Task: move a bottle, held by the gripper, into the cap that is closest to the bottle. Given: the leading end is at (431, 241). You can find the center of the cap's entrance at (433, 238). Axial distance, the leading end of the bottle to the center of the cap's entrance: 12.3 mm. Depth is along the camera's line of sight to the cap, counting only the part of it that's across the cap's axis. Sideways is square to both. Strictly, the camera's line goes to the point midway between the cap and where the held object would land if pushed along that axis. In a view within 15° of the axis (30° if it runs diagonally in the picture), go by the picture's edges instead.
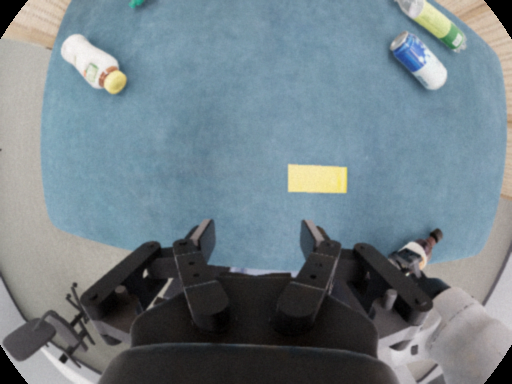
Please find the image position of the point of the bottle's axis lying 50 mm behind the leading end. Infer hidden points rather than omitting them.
(418, 253)
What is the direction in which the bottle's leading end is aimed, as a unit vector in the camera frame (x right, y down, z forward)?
[0.91, -0.41, 0.06]
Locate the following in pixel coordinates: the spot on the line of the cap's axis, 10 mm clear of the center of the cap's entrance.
(430, 240)
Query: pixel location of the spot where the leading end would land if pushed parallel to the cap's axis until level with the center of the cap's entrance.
(435, 238)
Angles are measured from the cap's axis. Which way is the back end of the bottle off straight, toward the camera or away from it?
Toward the camera, by 8°.
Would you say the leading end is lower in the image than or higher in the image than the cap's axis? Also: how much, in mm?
Hard to tell from this view: somewhere between 0.0 mm and 11.0 mm lower. A closer look or another angle would help.
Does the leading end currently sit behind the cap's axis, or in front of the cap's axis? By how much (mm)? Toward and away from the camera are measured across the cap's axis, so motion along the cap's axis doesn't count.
Hard to tell from this view: somewhere between 16.0 mm in front and 2.0 mm behind. A closer look or another angle would help.
